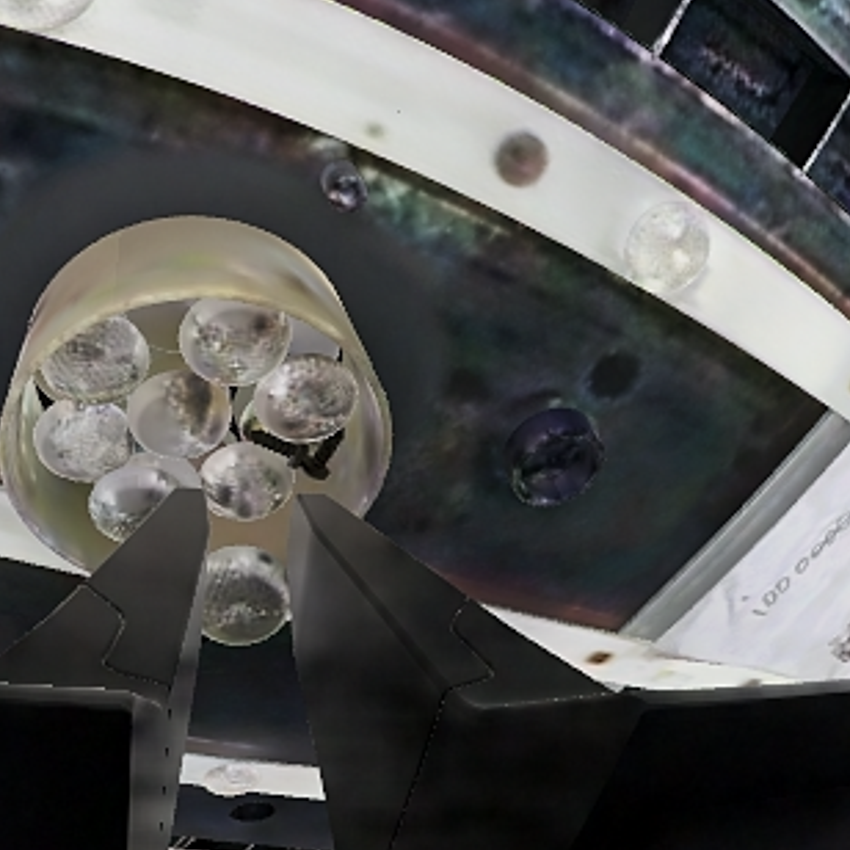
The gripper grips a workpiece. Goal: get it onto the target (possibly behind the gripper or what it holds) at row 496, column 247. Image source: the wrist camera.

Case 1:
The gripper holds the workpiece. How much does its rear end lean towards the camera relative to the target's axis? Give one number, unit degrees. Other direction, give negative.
20
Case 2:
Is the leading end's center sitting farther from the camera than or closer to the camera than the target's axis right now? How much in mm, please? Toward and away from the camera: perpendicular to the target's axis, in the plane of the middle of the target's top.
0.2 mm farther
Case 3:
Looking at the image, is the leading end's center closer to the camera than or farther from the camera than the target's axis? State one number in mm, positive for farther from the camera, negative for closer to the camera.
0.2
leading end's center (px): (239, 593)
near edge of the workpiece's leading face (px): (232, 543)
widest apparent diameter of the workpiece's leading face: 110 px
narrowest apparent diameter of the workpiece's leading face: 95 px
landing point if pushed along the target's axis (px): (229, 500)
